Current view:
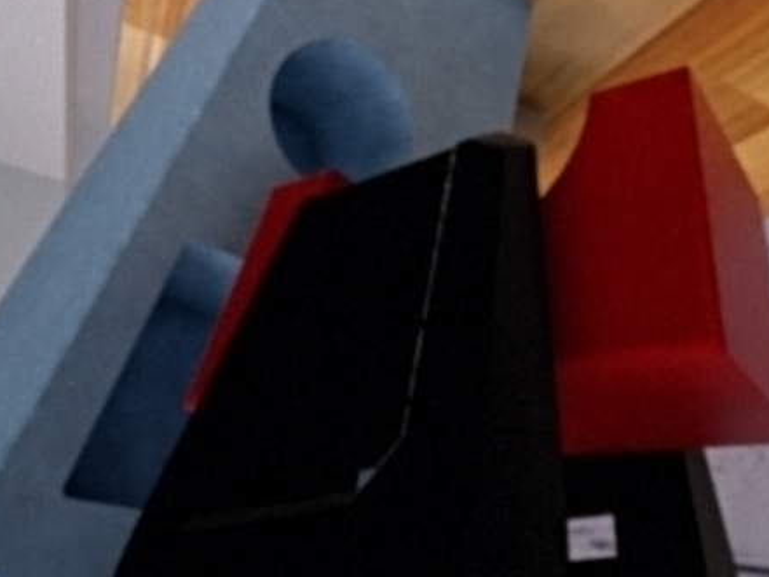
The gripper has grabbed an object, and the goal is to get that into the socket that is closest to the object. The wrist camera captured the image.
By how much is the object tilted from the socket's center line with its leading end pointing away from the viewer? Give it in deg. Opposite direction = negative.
-12

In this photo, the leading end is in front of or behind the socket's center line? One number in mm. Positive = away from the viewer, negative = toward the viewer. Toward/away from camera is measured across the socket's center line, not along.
+4.3

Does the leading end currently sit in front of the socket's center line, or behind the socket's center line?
behind

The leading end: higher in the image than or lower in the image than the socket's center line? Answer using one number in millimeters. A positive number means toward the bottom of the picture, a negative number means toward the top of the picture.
-6.4

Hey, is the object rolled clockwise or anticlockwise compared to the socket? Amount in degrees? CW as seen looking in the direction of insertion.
clockwise, 1 degree

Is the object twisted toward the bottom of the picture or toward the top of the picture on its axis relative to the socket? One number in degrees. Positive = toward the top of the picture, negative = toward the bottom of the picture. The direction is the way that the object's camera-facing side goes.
+1

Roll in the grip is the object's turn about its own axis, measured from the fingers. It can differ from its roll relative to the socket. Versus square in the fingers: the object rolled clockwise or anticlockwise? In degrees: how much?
clockwise, 2 degrees

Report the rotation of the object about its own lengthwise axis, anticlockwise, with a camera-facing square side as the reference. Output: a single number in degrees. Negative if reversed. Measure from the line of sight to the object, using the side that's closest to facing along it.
-27
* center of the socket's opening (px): [244, 385]
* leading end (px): [314, 325]
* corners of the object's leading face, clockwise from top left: [271, 184], [401, 272], [358, 466], [180, 405]
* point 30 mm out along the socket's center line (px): [377, 371]
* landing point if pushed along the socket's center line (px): [273, 332]
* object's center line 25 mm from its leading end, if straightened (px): [435, 301]
